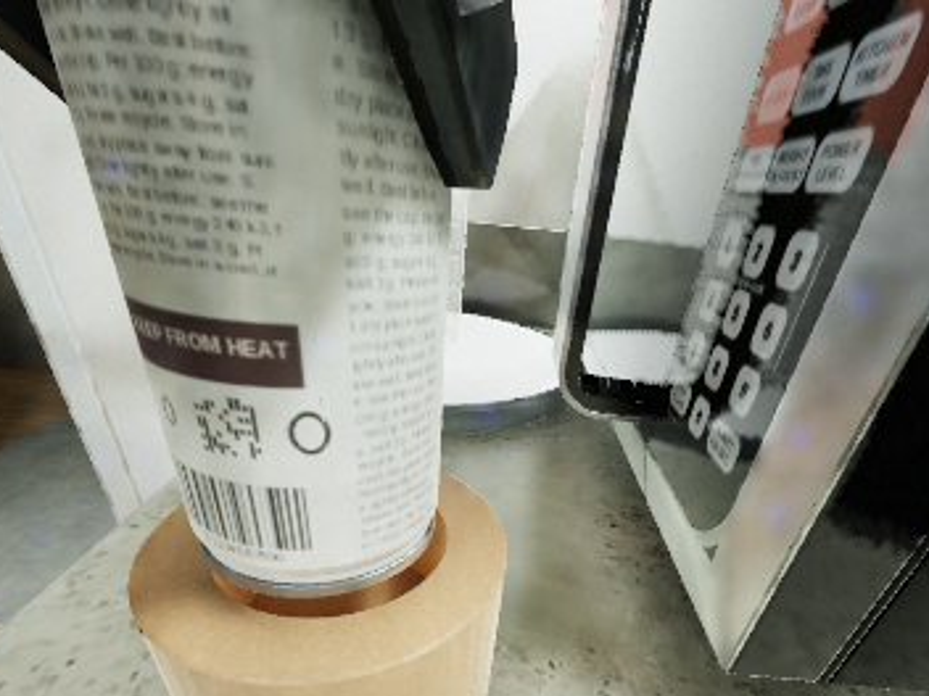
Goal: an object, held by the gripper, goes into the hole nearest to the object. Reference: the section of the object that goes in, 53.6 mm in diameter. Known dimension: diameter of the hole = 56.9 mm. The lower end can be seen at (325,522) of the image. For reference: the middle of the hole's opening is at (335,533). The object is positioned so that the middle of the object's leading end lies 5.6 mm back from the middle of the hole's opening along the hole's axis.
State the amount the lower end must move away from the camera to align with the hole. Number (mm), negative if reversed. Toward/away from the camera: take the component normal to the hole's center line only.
2.5

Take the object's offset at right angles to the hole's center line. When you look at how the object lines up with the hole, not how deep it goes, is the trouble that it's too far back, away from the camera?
No

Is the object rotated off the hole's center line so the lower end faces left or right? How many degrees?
left, 1 degree
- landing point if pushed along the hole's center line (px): (327,540)
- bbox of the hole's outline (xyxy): [208, 476, 447, 618]
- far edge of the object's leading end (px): (319,470)

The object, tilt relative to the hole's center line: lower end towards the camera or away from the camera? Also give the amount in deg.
towards, 1 degree

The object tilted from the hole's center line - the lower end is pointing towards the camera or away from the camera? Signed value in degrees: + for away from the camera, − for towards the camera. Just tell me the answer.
-1
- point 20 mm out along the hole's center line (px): (327,465)
